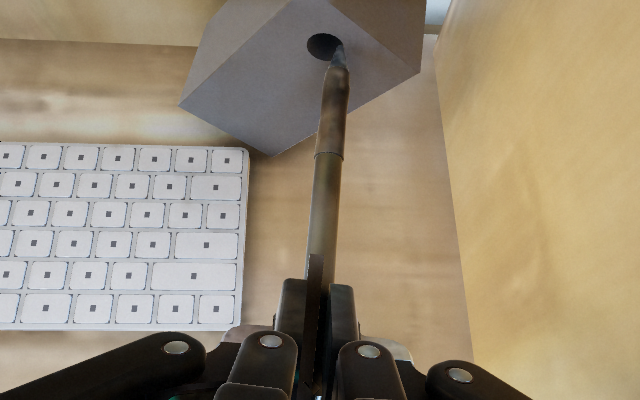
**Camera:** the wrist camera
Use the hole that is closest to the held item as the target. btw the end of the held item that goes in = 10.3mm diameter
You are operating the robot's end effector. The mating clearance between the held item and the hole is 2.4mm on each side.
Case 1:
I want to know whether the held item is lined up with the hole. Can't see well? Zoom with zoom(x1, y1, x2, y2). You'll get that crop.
zoom(260, 0, 420, 160)
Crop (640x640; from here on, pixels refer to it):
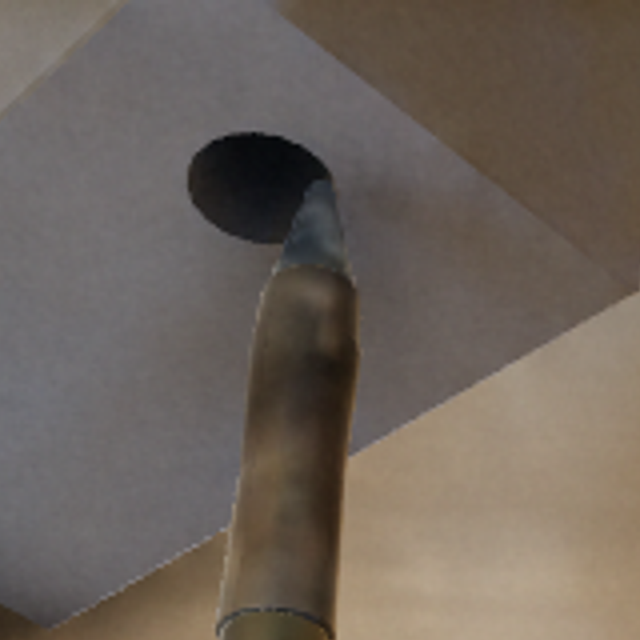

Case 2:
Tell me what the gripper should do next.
Tilt the held item's rear end 4° to the left and 2° toward the viewer, pivoting on its leading end. Shift the held item 5.7 mm to the left and 4.3 mm away from the viewer. Then slide it straight in.

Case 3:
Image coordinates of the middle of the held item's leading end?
(321, 187)

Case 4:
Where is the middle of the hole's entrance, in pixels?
(262, 190)

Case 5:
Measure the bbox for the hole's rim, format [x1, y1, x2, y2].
[187, 132, 337, 244]

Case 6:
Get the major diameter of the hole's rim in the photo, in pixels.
152 px

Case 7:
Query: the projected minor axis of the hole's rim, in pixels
108 px

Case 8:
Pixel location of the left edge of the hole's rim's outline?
(186, 174)

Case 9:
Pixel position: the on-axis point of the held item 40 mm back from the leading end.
(289, 540)

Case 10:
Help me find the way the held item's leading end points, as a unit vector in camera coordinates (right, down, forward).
[0.09, -0.91, 0.41]

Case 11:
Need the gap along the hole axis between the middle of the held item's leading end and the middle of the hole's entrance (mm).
2.0 mm

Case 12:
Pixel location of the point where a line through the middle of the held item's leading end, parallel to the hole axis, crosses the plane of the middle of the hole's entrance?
(324, 171)
